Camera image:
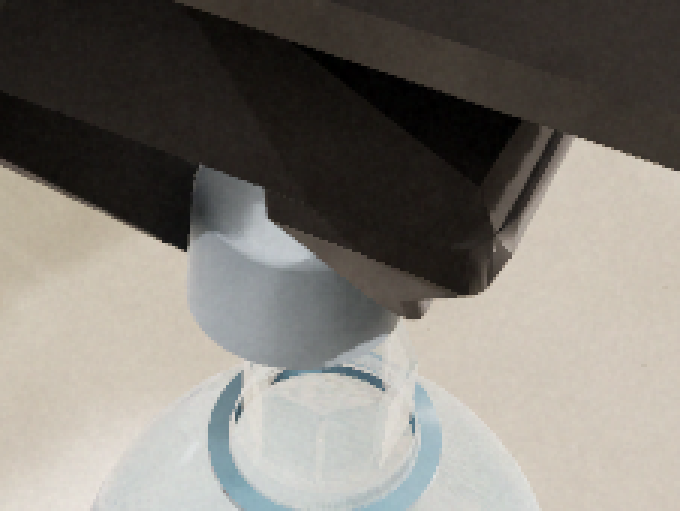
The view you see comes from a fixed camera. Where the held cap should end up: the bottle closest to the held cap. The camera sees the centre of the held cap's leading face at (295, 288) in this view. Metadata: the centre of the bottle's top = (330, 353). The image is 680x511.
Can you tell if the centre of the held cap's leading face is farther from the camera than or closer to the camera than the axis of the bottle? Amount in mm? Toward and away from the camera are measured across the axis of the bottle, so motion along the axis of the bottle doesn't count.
farther, 6 mm
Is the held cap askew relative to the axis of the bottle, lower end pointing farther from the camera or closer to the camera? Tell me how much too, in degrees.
closer, 6.0°
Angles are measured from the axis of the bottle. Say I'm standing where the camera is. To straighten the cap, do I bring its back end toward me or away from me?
Toward
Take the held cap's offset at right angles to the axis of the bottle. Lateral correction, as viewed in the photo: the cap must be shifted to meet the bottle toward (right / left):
Right
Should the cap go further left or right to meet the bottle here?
right
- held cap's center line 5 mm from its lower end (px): (298, 259)
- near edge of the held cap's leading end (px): (289, 369)
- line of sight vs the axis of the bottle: 37.8°
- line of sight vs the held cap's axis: 46.0°
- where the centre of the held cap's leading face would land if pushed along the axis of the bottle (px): (293, 314)
